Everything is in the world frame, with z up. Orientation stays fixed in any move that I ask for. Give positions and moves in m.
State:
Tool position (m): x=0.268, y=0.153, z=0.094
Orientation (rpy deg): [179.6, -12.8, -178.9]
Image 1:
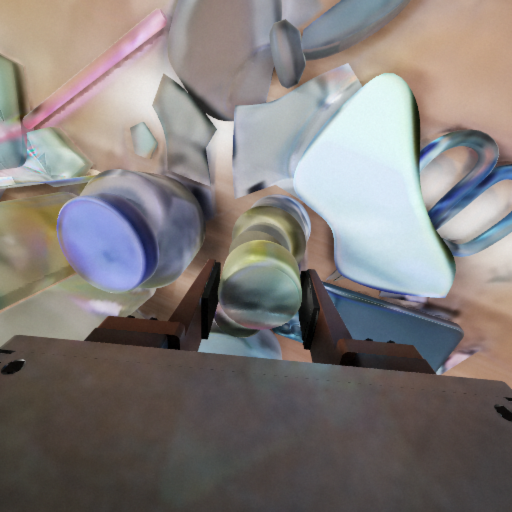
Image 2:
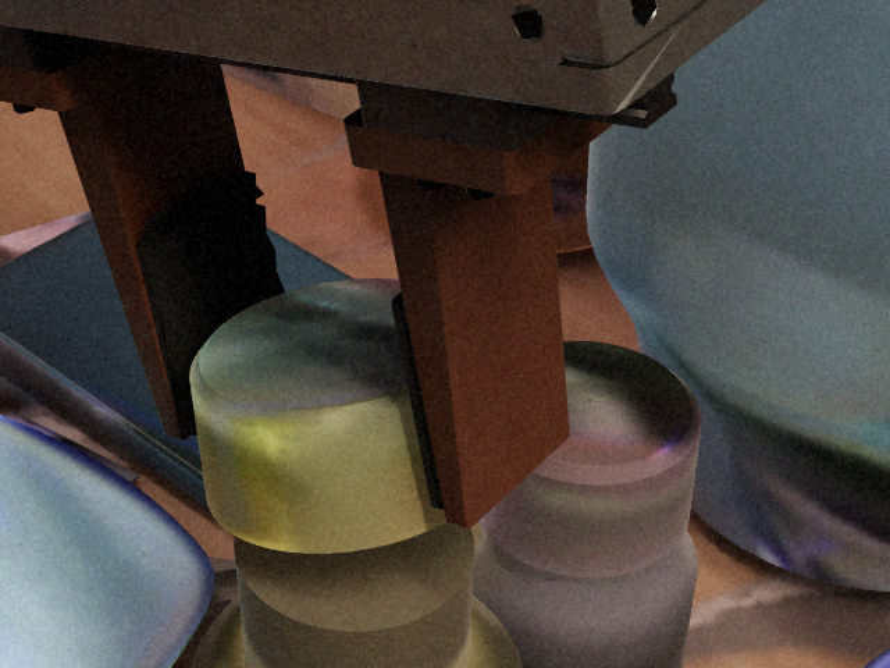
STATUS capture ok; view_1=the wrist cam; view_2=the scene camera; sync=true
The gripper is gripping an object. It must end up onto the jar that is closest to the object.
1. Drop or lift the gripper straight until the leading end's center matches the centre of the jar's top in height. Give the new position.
x=0.268, y=0.153, z=0.086
